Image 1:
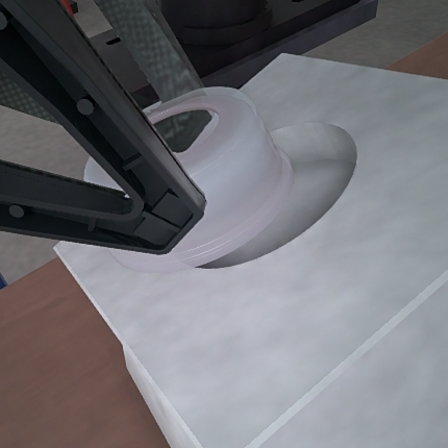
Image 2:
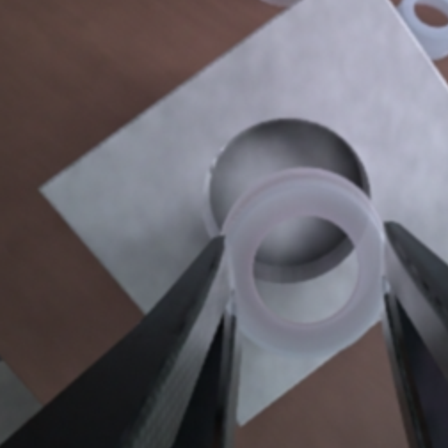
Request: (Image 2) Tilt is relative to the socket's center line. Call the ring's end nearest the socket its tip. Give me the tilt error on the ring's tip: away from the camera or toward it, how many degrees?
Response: Away from the camera, 8°
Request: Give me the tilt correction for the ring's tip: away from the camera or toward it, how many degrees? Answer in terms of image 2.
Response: Toward the camera, 8°
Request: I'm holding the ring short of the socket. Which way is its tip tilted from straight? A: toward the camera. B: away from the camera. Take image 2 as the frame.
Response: B
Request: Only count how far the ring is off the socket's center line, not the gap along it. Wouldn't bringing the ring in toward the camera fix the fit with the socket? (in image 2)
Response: Yes
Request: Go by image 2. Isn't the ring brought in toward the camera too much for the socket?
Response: No
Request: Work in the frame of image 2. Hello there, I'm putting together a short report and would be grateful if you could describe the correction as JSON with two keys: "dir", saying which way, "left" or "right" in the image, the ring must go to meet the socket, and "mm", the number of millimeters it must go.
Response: {"dir": "left", "mm": 2.7}
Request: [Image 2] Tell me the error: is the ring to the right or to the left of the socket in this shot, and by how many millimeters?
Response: To the right, 2.7 millimeters
